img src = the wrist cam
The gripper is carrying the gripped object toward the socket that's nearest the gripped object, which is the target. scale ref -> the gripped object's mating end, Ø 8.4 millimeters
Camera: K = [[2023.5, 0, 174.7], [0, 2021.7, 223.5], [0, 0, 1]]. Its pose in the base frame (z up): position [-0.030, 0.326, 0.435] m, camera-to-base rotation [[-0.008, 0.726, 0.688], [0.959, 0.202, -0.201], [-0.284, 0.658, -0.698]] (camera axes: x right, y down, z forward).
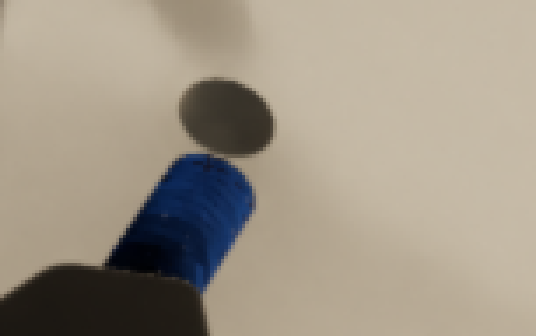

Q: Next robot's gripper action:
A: Swing the gripped object's tail end 7° to the right, pivoting on its leading end. Move the gripped object 1 mm to the left and 2 mm away from the viewer. Then slide it straight in.
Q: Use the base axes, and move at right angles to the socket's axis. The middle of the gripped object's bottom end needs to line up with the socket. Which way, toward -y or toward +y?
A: -y
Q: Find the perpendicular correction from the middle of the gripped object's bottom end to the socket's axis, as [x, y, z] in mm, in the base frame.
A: [2.0, -1.8, 0.0]
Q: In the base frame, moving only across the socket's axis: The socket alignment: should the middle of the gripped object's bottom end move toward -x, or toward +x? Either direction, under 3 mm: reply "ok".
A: ok
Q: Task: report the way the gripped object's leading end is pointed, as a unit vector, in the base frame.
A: [0.05, 0.11, -0.99]
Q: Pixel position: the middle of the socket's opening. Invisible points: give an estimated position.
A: [225, 118]
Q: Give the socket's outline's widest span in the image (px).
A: 98
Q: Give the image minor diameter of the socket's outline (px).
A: 72
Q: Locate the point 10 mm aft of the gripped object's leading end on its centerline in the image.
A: [165, 259]
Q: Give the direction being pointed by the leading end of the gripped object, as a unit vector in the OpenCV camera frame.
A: [0.39, -0.60, 0.70]
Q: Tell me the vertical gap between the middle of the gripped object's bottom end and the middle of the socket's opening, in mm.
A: 12
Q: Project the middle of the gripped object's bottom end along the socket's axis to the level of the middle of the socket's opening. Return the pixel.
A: [246, 105]
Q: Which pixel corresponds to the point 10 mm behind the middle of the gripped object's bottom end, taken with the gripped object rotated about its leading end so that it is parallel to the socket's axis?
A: [177, 267]
